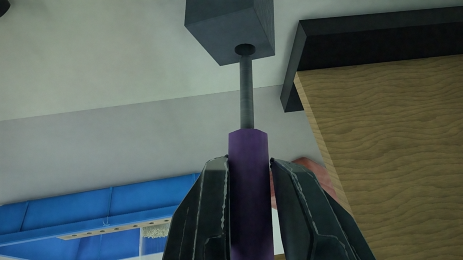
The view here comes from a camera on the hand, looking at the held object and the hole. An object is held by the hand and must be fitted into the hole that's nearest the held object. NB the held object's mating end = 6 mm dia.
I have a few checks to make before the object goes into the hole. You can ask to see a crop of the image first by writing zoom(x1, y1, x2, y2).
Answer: zoom(210, 30, 320, 140)
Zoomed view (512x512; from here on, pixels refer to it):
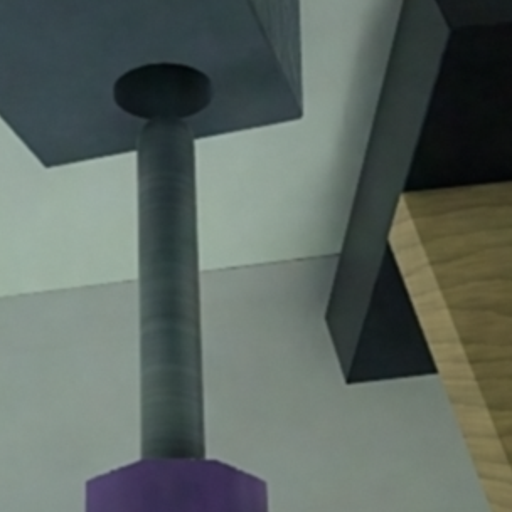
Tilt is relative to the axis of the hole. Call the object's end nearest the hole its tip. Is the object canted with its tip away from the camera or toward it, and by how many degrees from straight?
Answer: Tip away from the camera, 8°
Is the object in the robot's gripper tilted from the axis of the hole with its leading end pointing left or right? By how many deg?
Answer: Left, 1°
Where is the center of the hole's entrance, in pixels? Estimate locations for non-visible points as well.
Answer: (163, 92)
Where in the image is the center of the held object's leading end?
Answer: (165, 121)
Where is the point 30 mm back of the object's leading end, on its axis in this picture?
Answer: (171, 376)
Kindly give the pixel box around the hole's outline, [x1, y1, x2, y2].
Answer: [112, 62, 214, 120]
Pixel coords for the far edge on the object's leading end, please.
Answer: (165, 137)
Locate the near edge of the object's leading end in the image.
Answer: (165, 105)
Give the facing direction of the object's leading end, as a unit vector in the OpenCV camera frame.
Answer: [0.00, -0.92, 0.40]
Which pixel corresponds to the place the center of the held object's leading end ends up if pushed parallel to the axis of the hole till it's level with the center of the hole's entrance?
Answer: (165, 94)
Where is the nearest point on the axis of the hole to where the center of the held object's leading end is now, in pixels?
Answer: (163, 119)
